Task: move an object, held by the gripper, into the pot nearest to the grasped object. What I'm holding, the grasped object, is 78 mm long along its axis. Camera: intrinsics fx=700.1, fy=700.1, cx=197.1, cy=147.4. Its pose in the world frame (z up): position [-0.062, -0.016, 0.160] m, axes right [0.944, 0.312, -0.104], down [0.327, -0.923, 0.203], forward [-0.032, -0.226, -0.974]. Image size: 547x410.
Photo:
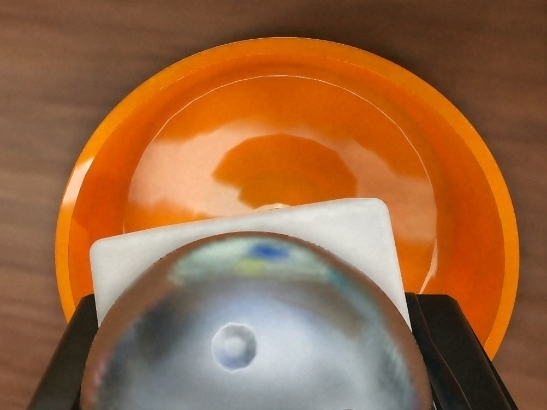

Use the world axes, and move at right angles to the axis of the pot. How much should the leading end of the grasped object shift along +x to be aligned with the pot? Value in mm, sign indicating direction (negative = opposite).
1.6
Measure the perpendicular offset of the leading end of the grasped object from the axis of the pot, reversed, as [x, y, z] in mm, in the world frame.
[1.6, 1.3, 0.0]
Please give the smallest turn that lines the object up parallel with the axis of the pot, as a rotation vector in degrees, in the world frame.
[18, 7, 0]
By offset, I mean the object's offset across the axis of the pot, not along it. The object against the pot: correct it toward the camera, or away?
toward the camera
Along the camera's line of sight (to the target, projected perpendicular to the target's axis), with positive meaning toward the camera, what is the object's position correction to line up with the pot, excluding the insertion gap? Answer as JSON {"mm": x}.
{"mm": 0.7}
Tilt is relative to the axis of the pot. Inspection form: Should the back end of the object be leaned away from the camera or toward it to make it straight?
The back end should be leaned 19.5° away from the camera.
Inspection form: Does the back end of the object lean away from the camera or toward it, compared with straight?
The back end leans 19.5° toward the camera.
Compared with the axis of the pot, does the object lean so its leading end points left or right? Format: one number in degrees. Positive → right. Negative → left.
0.5
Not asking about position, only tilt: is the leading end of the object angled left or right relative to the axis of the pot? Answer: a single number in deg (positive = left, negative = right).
-0.5
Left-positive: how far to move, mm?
-2.0 mm
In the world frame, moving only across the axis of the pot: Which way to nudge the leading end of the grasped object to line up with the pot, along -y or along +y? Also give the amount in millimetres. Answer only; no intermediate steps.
1.3 mm +y
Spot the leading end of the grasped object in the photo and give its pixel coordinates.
[269, 314]
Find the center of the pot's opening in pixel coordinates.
[279, 269]
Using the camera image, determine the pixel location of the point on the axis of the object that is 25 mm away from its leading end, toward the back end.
[266, 333]
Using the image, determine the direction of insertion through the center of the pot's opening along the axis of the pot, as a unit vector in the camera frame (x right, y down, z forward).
[0.10, -0.20, 0.97]
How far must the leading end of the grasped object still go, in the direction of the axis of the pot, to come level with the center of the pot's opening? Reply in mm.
18.8 mm
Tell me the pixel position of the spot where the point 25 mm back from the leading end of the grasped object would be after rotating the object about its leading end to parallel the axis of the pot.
[268, 395]
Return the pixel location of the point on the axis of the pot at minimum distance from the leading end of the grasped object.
[281, 311]
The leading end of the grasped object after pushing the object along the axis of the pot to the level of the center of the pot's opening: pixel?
[269, 273]
